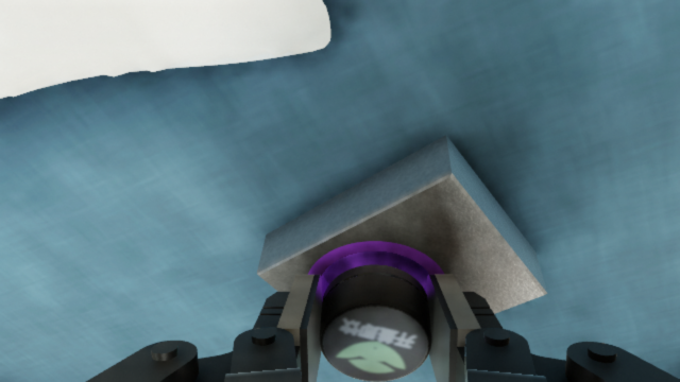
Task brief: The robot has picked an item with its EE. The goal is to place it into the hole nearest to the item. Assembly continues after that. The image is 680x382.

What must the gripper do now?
Tilt the item's back end 9 deg away from the camera, pivoting on its leading end. Then guide it straight in.
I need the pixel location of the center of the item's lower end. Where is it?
(375, 305)
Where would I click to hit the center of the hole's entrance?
(376, 291)
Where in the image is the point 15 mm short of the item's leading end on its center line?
(375, 345)
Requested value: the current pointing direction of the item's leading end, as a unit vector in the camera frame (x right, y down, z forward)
[0.06, -0.52, 0.86]
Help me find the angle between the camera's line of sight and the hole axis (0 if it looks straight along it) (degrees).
50 deg
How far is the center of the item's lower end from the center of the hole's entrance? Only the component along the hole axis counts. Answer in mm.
5 mm
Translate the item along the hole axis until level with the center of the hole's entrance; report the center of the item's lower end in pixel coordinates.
(375, 291)
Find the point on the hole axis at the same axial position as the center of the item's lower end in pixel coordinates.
(376, 305)
